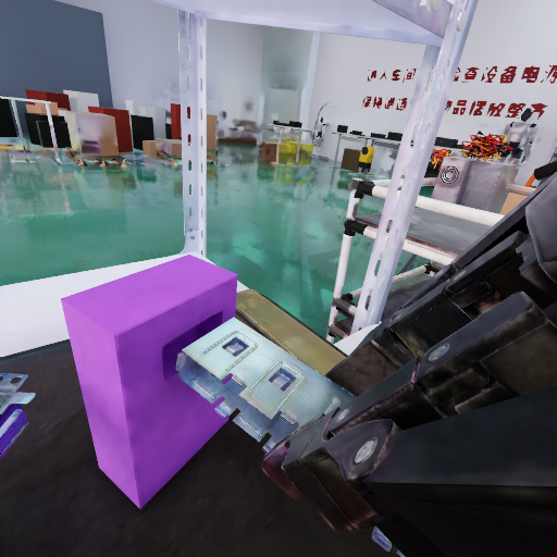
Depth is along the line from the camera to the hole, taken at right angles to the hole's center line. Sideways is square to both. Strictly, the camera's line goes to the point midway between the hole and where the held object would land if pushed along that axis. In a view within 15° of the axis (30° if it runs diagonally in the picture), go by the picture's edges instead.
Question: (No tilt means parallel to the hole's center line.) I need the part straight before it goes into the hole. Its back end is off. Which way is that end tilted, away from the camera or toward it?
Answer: Away from the camera.
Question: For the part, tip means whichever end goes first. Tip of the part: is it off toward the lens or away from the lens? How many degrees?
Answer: Toward the lens, 8.1°
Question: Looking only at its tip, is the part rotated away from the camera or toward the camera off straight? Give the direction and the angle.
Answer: Toward the camera, 8.1°
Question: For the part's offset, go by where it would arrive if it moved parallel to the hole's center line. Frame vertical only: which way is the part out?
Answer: Toward the top
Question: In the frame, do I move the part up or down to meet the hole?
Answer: down
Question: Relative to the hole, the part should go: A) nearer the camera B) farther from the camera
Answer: B
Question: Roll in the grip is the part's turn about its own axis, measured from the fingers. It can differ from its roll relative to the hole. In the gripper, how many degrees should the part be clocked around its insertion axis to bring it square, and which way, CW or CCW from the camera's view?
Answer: 3.0° CCW
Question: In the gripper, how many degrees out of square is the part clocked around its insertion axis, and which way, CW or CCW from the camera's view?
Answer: 3.0° CW
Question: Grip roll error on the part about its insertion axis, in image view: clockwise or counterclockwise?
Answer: clockwise
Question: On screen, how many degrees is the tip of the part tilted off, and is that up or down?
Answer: 6.8°, up
